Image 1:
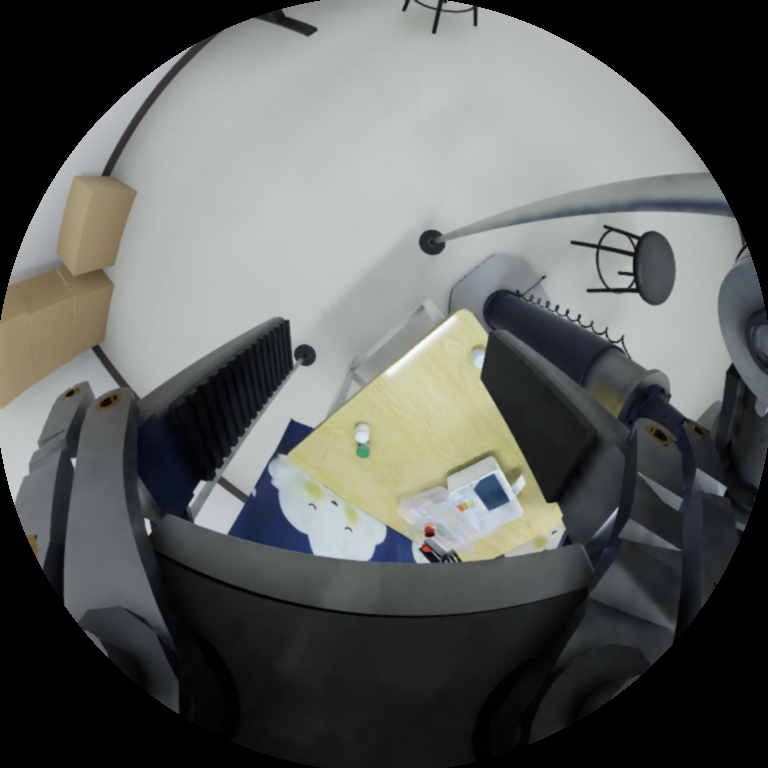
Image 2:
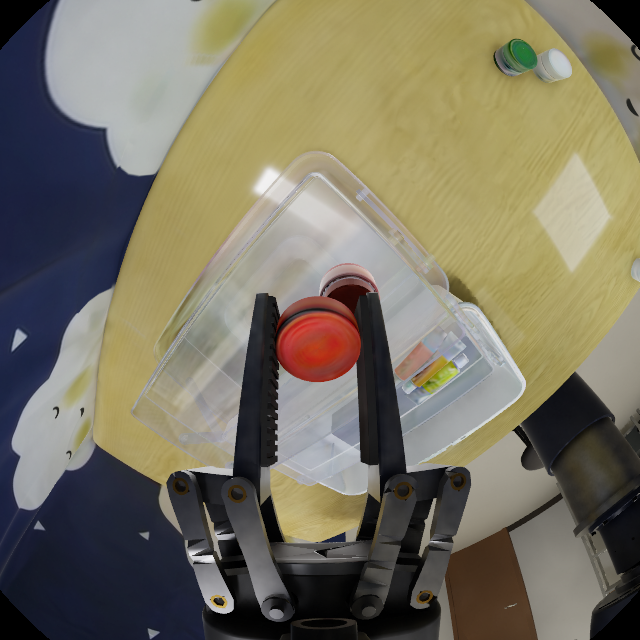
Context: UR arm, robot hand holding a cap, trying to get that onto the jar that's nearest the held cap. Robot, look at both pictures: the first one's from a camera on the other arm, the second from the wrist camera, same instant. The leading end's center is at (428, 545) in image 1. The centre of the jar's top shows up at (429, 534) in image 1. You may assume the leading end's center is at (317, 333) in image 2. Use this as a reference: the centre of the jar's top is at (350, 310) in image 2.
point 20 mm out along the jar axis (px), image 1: (430, 541)
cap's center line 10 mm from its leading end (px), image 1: (428, 548)
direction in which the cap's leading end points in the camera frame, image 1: [0.03, -0.41, 0.91]
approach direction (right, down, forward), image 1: [0.04, -0.46, 0.89]
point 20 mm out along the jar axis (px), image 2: (353, 330)
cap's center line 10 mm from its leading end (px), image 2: (317, 346)
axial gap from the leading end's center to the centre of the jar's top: 25.7 mm
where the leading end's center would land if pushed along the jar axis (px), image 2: (319, 307)
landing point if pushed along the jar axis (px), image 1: (427, 537)

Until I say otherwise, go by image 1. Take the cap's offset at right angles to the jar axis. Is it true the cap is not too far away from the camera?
No

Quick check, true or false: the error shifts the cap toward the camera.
False

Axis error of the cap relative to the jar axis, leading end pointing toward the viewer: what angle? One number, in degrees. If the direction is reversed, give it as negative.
-3

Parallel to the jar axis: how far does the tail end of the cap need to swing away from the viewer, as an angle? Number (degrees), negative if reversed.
3

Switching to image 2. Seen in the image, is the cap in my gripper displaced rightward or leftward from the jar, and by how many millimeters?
Leftward, 15.2 mm
